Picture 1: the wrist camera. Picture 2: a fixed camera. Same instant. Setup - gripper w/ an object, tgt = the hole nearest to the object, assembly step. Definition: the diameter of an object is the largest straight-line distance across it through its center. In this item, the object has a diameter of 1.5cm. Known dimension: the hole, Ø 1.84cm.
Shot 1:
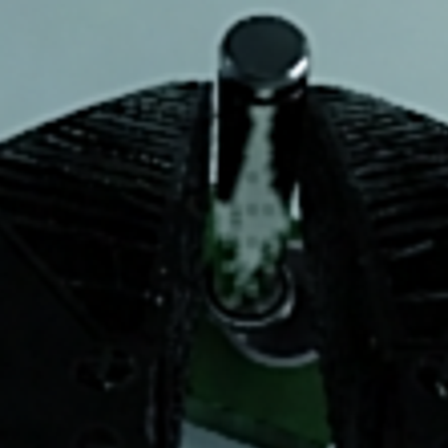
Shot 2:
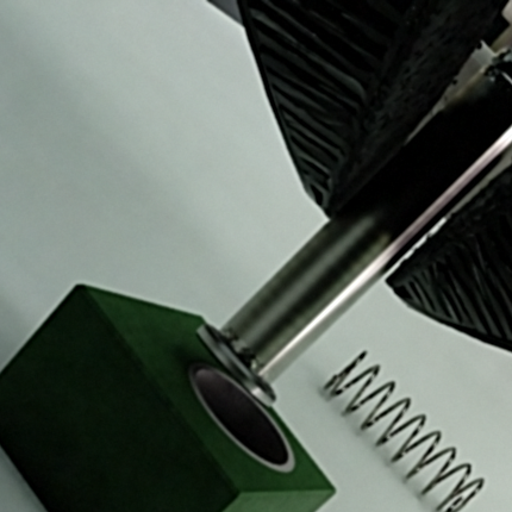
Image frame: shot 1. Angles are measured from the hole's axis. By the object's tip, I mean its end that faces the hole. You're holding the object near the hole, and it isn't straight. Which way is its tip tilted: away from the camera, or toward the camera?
toward
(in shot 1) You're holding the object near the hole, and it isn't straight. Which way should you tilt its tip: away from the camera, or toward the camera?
away
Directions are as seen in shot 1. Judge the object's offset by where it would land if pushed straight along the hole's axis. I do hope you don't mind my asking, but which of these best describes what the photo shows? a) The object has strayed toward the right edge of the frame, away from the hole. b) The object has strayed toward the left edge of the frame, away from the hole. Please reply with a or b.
b
